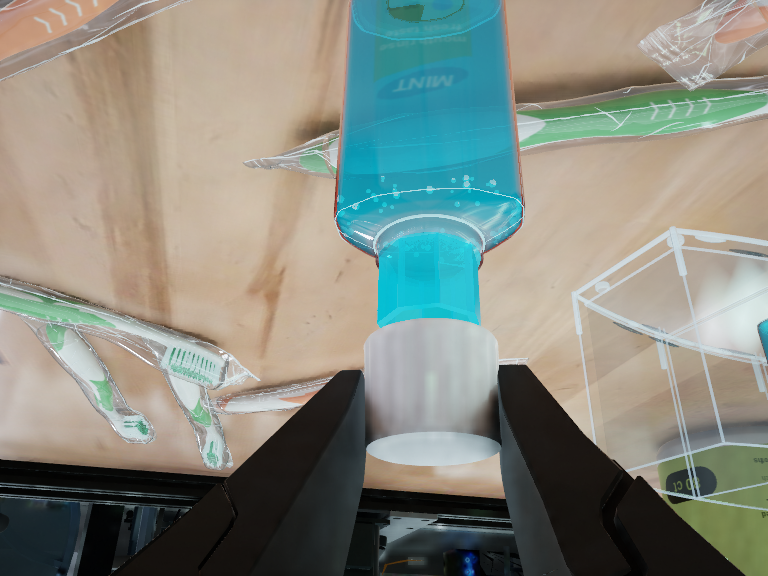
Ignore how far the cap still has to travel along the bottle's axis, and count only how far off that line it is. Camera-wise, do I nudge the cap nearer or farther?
nearer
